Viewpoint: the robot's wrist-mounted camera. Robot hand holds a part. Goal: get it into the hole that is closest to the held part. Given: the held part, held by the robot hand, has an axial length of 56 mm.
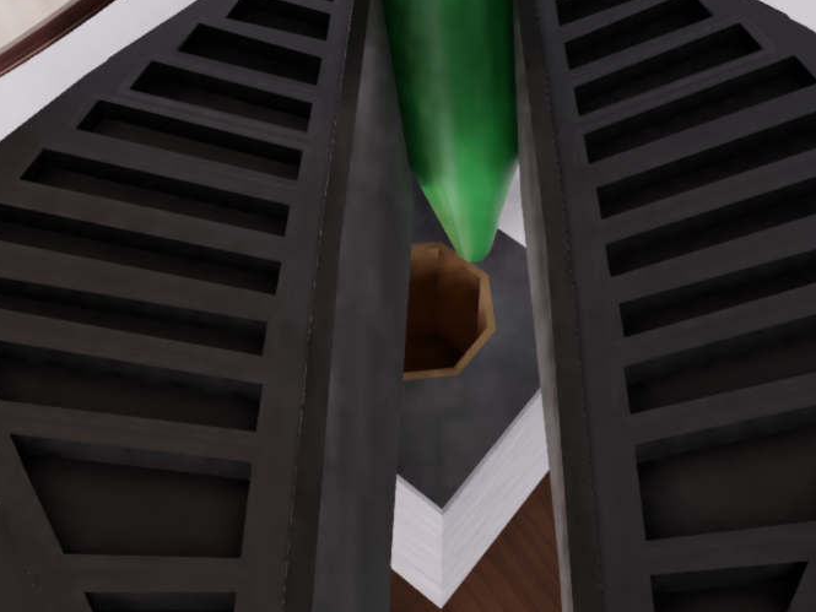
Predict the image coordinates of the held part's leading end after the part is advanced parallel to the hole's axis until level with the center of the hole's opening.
[472, 269]

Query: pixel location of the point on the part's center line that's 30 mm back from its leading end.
[452, 32]

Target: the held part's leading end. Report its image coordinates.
[473, 250]

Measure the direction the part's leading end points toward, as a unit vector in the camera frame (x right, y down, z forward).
[0.07, 0.60, 0.80]

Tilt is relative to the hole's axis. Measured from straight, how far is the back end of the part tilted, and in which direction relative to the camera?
6°, away from the camera

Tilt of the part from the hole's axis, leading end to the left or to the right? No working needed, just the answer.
Right

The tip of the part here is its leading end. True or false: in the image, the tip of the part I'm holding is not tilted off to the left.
True

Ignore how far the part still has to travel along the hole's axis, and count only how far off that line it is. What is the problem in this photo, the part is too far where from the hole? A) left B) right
B

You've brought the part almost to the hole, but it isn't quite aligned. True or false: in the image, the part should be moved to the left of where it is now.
True

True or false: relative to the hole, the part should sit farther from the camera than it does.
False

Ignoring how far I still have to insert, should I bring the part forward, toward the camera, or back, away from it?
I should bring it forward.

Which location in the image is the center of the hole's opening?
[418, 309]
